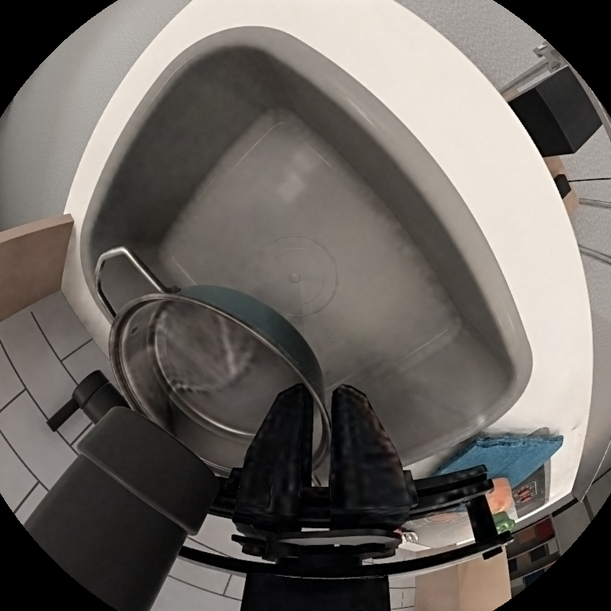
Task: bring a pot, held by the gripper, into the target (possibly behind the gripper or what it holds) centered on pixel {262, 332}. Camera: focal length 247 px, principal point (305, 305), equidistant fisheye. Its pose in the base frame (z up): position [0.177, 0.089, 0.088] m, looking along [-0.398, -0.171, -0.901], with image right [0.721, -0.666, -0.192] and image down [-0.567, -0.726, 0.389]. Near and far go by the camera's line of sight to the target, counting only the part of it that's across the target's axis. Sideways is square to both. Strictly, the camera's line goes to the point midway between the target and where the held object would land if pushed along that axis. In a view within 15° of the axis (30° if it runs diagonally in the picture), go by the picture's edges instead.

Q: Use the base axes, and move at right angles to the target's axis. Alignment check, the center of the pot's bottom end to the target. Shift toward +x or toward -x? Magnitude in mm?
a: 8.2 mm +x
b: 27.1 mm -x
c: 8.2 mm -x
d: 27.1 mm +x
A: d

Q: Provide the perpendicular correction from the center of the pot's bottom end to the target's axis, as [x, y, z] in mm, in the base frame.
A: [27.1, 4.5, 0.0]

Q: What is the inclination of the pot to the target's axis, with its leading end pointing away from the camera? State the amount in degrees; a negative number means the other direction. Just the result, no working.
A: 1

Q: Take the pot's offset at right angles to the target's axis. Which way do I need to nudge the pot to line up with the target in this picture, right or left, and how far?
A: Right, 1.4 mm

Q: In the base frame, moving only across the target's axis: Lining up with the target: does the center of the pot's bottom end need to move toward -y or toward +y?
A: +y

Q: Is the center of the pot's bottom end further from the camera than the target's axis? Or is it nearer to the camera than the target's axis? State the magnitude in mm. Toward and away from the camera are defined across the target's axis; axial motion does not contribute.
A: Further, 27.4 mm

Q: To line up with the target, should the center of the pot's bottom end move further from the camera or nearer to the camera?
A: Nearer

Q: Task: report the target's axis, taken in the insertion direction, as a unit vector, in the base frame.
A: [0.00, 0.00, -1.00]
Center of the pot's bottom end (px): (229, 373)
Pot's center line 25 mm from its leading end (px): (204, 410)
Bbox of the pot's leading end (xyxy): [158, 287, 320, 432]
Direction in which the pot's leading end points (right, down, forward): [0.18, -0.38, 0.91]
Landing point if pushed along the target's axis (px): (233, 368)
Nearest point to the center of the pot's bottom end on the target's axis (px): (259, 338)
